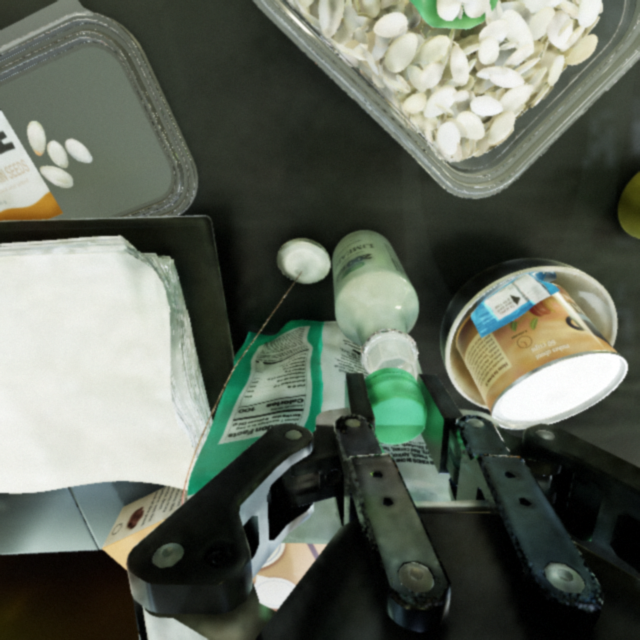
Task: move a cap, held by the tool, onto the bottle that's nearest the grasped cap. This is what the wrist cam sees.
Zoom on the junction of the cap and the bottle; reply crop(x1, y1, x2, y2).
crop(330, 330, 450, 450)
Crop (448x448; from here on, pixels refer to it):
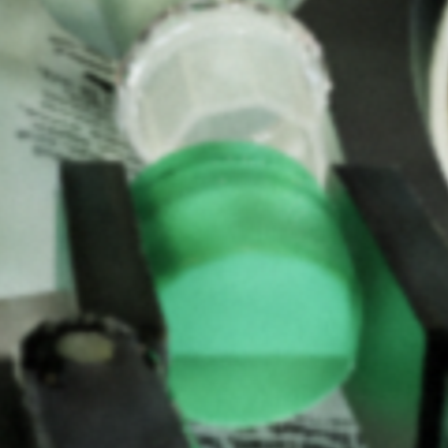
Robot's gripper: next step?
Move the cap 4.2 mm right and 2.3 mm to the near side. Then guide it straight on.
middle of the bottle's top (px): (241, 171)
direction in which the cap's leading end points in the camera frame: [-0.01, -0.47, 0.88]
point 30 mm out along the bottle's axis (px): (289, 344)
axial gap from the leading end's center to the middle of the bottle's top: 7.0 mm
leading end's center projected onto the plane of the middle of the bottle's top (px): (210, 195)
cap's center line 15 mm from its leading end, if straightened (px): (239, 318)
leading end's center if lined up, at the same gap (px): (251, 206)
